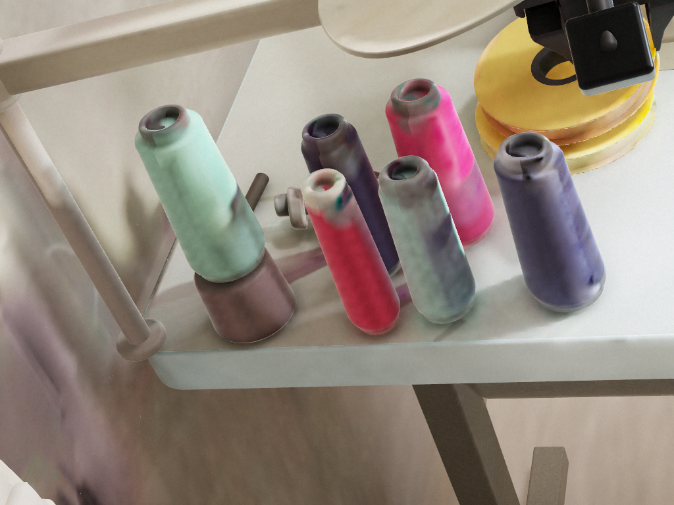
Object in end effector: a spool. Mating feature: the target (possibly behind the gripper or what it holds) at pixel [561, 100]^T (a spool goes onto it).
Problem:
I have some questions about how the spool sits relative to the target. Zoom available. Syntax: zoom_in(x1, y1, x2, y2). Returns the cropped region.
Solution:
zoom_in(344, 0, 674, 330)
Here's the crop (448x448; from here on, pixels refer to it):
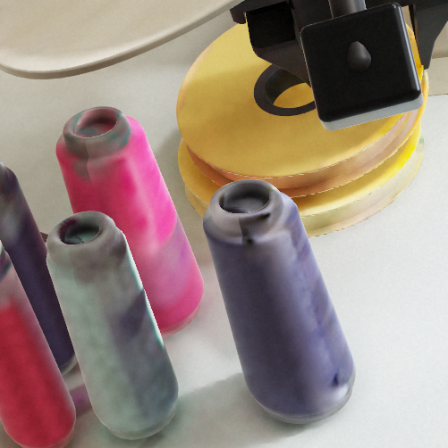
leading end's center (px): [303, 106]
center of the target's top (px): [295, 135]
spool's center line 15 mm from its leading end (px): [296, 85]
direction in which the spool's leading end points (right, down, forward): [0.36, 0.59, 0.72]
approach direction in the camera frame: [0.29, 0.70, 0.65]
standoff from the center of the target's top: 14.0 mm
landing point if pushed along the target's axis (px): [308, 128]
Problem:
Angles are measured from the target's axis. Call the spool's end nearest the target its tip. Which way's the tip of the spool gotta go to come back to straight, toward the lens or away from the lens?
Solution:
Toward
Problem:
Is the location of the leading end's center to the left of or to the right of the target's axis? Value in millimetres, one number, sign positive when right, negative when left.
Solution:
7.0
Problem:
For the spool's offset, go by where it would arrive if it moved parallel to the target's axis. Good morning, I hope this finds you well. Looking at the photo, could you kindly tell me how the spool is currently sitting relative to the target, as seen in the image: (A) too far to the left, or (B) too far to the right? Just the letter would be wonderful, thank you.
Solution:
B
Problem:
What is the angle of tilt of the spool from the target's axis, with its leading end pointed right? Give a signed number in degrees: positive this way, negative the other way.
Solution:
4
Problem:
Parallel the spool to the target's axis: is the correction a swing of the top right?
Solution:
yes
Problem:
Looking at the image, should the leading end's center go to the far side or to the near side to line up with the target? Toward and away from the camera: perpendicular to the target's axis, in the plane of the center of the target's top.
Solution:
near side
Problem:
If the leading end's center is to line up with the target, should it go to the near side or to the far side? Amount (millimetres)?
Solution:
near side, 3.5 mm
